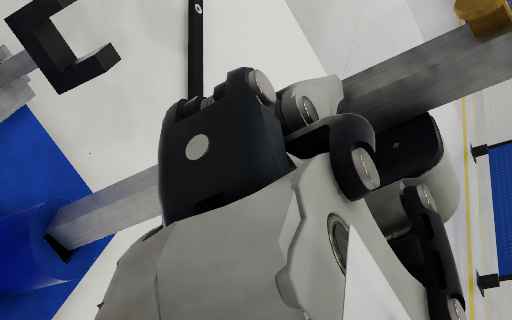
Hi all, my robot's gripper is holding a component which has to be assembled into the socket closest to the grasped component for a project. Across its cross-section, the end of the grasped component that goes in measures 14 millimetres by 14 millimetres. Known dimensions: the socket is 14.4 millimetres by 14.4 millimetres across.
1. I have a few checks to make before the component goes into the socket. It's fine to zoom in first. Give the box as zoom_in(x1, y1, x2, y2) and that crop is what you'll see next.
zoom_in(10, 170, 140, 300)
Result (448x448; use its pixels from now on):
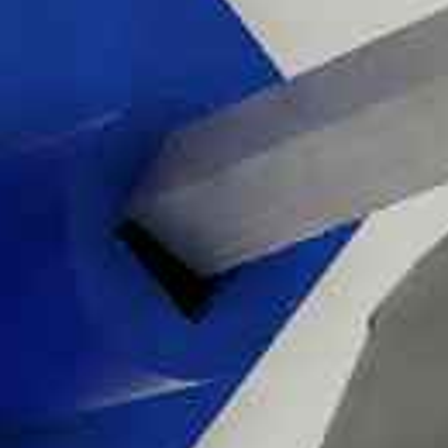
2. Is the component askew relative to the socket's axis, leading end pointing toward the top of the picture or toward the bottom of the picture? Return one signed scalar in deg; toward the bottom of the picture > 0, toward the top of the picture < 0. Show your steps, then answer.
Leading end at (186, 205)
30 mm back along its center line: (345, 138)
If it were straight, that would be at (353, 153)
The difference has a component of 16.6 px toward the top of the picture
At about 8.44 px/mm, that's 16.6 / 8.44 = 2.0 mm
Its rear end leans asin(2.0 / 30) = 4° that way, so its leading end points toward the bottom of the picture
=> 4
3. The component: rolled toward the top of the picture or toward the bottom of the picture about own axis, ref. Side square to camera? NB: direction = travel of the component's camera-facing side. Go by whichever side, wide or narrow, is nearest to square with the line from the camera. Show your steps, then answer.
Across its leading end, its midline runs from (145, 170) to (226, 239)
Square to the camera, that would run from (164, 154) to (208, 256)
So it's rolled about 31° toward the bottom of the picture
=> Down
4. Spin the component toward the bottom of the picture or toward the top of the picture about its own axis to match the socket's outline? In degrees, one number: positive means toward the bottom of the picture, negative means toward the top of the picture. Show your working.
Across its leading end, its midline runs from (145, 170) to (226, 239)
Matched to the socket, that would run from (150, 164) to (221, 246)
So it's rolled about 9° toward the bottom of the picture
=> -9
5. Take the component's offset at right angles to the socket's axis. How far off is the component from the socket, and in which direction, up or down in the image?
4.0 mm up
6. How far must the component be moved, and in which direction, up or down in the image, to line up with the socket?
4.0 mm down
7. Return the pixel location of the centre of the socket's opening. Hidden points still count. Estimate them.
(190, 237)
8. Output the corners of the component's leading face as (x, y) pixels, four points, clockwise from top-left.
(170, 130), (248, 198), (202, 282), (119, 212)
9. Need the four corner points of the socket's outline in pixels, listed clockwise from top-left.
(187, 155), (257, 243), (193, 322), (118, 232)
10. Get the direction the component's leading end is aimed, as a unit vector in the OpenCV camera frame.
[-0.80, 0.33, 0.51]
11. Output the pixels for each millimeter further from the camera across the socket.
6.4
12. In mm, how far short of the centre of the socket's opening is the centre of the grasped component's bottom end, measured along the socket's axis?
1.2 mm
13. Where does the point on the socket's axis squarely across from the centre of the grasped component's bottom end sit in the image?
(196, 235)
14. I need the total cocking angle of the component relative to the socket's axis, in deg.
4 deg
